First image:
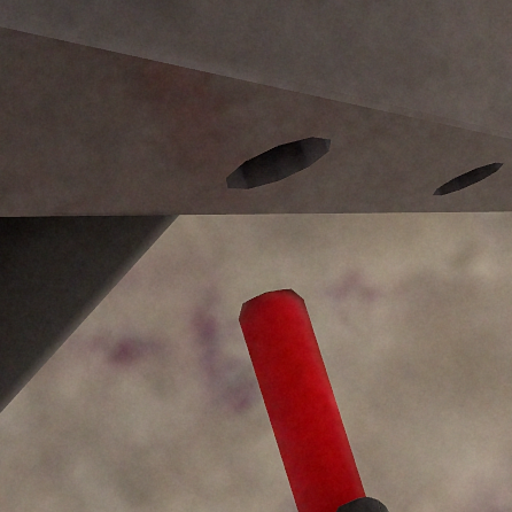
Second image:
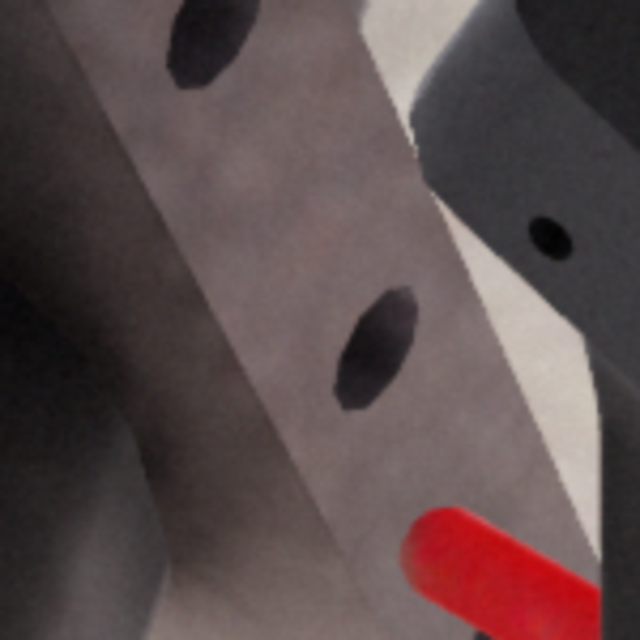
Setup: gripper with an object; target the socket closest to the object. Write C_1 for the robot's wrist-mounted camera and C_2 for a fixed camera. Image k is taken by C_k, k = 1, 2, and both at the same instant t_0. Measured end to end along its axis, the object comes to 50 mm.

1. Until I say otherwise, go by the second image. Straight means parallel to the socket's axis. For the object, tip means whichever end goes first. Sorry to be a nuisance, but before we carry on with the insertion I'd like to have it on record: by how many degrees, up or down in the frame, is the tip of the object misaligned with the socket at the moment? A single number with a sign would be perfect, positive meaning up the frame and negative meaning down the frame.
+3°

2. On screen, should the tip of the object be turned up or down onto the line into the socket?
down

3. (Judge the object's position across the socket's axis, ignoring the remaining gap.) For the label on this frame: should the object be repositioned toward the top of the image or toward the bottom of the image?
Top

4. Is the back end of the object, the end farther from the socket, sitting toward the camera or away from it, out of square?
Toward the camera
